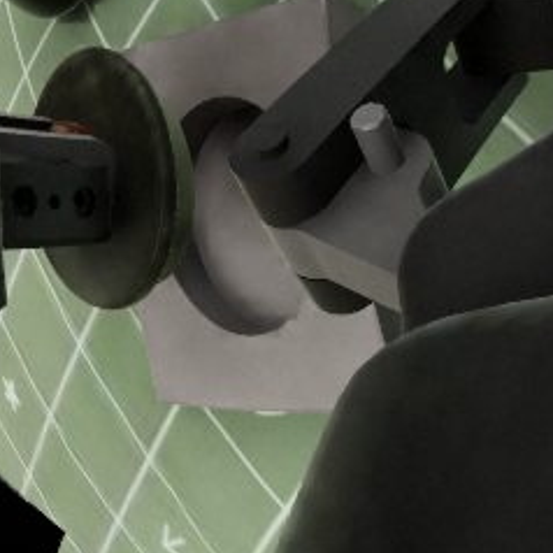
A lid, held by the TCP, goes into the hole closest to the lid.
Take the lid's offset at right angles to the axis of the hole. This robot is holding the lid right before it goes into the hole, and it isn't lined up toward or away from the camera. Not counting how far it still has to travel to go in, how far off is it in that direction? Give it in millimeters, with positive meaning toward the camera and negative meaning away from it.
-8 mm

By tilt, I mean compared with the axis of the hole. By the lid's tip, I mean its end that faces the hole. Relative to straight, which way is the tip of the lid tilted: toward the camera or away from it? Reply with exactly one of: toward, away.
away

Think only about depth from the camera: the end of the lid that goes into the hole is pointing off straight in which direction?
Away from the camera

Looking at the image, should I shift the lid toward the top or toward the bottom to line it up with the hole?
Shift it toward the bottom of the image.
